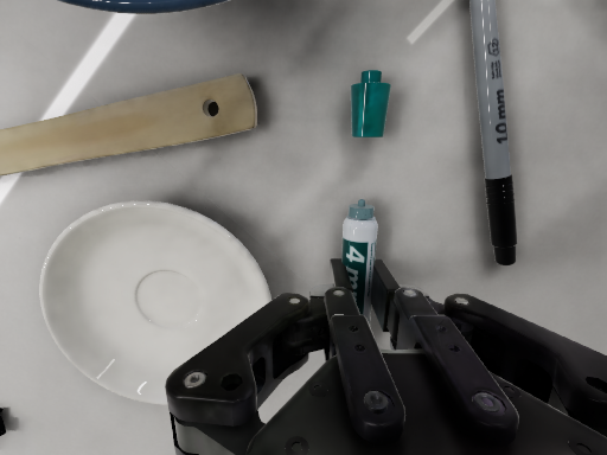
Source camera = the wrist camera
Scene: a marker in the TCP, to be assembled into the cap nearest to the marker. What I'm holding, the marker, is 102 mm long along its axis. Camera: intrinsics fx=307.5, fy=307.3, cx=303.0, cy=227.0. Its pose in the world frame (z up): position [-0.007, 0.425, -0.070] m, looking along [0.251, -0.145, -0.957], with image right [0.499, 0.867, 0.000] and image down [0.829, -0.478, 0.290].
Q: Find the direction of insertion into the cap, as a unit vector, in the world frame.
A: [-0.86, 0.50, 0.00]
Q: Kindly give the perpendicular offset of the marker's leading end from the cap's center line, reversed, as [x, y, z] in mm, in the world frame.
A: [0.6, 1.0, -1.5]
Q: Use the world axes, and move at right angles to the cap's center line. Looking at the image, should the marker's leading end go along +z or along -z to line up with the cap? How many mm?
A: Hard to tell from this view: somewhere between 9.0 mm -z and 3.0 mm +z. I'd look again from closer, or from another side.
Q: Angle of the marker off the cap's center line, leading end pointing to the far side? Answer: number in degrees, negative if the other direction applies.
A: 1
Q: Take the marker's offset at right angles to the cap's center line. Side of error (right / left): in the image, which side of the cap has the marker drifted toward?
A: Left
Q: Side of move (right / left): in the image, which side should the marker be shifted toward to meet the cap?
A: Right
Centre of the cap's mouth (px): [367, 137]
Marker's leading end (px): [361, 198]
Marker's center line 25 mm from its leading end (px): [358, 246]
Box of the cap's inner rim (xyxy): [353, 136, 381, 137]
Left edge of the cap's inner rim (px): [353, 136]
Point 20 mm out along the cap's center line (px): [364, 179]
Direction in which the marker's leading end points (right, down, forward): [0.01, -0.96, -0.27]
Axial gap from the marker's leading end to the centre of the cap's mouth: 29.5 mm
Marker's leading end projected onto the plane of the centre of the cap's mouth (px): [365, 137]
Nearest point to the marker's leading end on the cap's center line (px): [363, 198]
